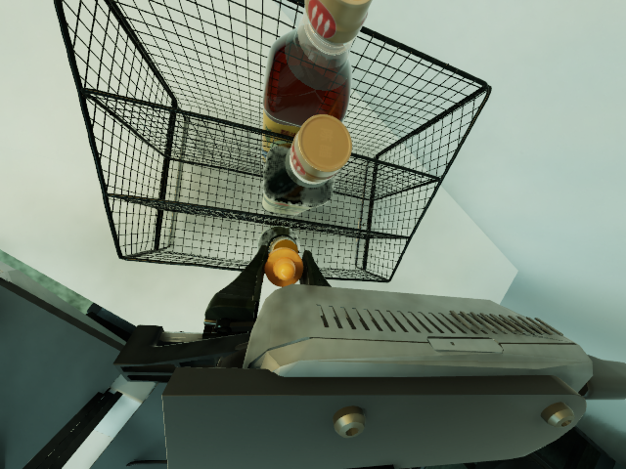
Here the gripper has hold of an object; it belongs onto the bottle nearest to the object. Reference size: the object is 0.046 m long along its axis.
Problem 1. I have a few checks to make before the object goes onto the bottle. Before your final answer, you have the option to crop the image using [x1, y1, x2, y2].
[240, 190, 340, 290]
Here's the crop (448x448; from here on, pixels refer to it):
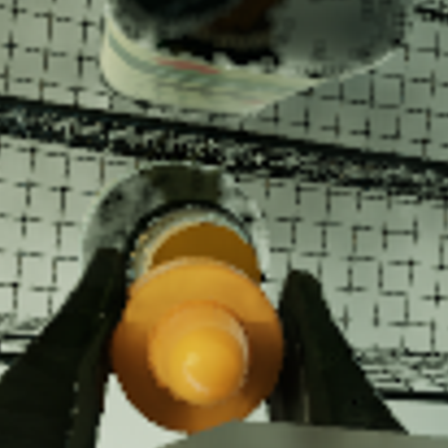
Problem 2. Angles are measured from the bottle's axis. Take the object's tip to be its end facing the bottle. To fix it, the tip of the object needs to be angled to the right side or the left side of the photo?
It needs to be angled to the left side.
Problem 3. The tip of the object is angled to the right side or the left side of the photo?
It is angled to the right side.
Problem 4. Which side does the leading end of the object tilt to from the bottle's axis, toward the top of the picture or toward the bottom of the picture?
down
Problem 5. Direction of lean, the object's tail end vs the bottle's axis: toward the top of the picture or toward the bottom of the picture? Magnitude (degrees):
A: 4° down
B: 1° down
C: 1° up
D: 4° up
D
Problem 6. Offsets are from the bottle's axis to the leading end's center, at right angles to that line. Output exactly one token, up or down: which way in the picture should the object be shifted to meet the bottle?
up
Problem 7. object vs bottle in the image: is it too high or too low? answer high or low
low
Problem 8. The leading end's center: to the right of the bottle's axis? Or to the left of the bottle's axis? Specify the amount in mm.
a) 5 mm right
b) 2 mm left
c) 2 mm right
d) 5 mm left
d
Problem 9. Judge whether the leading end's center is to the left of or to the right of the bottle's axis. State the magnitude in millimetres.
5 mm left
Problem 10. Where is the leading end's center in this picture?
(194, 338)
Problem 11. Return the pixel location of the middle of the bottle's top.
(205, 280)
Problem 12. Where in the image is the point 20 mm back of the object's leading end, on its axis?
(200, 350)
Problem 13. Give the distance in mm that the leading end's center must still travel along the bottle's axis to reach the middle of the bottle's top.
Unclear from nearly end-on: probably 10 to 31 mm. A look from the side would settle it.
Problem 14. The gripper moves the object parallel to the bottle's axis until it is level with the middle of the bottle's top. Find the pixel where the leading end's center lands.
(181, 319)
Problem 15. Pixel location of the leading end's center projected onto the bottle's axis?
(220, 294)
